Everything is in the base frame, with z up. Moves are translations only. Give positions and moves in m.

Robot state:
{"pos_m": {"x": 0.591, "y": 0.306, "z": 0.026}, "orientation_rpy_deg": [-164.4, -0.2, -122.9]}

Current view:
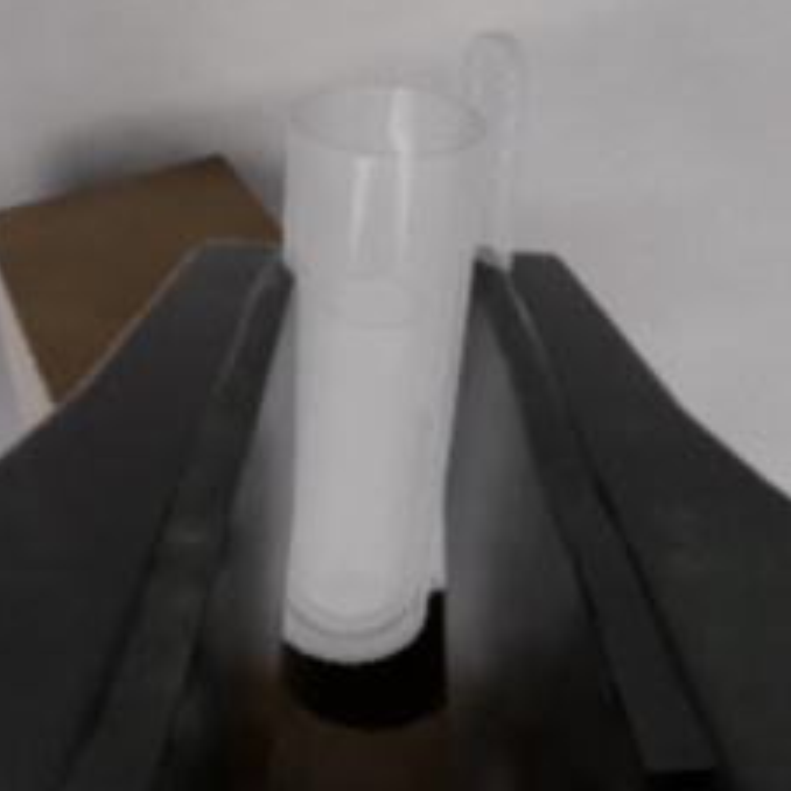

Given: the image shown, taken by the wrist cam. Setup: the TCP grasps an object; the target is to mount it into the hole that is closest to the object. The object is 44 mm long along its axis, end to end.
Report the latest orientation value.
[-164.4, -0.2, -122.9]
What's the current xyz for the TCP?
{"x": 0.591, "y": 0.306, "z": 0.026}
